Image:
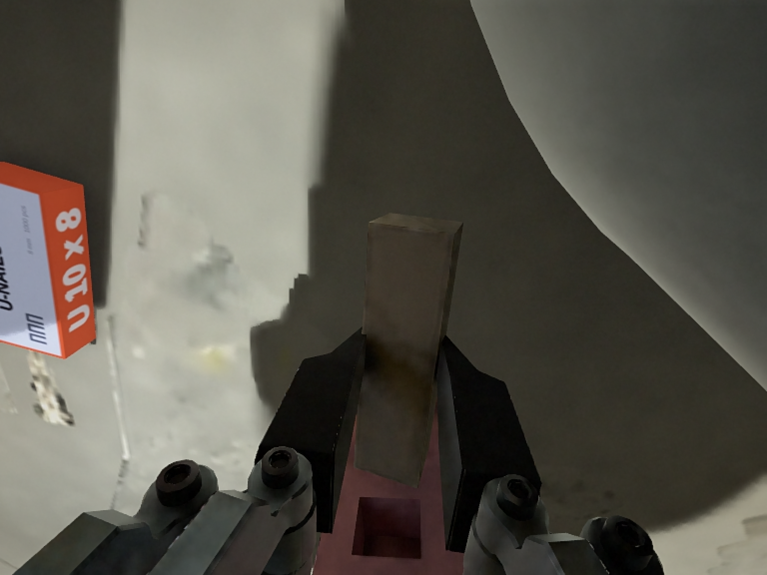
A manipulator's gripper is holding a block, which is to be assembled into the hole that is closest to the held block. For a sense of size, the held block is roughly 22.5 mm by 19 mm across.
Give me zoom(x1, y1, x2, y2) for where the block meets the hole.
zoom(130, 105, 600, 575)
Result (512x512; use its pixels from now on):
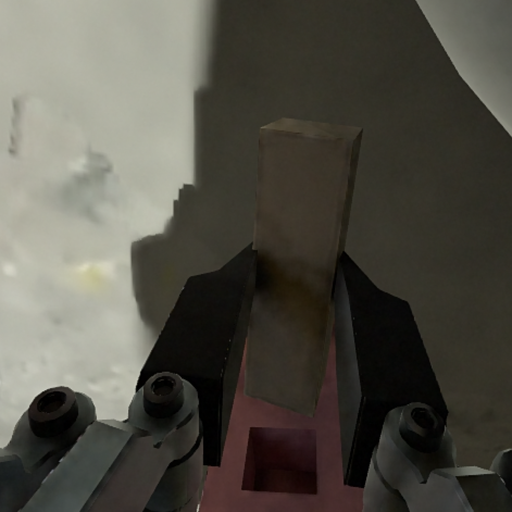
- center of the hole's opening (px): (280, 458)
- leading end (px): (286, 383)
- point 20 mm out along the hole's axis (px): (277, 423)
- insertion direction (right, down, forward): [0.06, 0.89, 0.46]
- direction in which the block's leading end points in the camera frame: [-0.08, 0.93, 0.35]
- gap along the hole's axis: 35.3 mm
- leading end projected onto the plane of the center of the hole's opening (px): (290, 448)
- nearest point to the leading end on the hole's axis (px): (275, 393)

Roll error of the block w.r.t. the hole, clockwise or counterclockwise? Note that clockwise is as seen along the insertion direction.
clockwise

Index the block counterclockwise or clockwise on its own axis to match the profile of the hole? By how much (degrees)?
counterclockwise, 14 degrees

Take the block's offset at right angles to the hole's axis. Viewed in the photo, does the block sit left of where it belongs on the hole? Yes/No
No

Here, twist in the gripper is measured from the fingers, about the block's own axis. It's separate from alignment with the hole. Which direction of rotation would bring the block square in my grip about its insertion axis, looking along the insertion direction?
Counterclockwise

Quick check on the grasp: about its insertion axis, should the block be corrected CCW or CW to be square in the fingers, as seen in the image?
CCW

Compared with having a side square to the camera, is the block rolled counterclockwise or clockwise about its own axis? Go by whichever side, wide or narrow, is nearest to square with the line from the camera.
clockwise

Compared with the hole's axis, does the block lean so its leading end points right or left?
left

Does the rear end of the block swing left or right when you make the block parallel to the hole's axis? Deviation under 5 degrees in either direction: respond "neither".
left

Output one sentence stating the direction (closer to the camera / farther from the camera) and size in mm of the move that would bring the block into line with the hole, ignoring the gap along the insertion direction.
Move it 3.1 mm closer to the camera.

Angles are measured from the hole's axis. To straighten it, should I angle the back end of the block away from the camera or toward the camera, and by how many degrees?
Toward the camera, 6 degrees
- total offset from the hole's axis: 4.9 mm
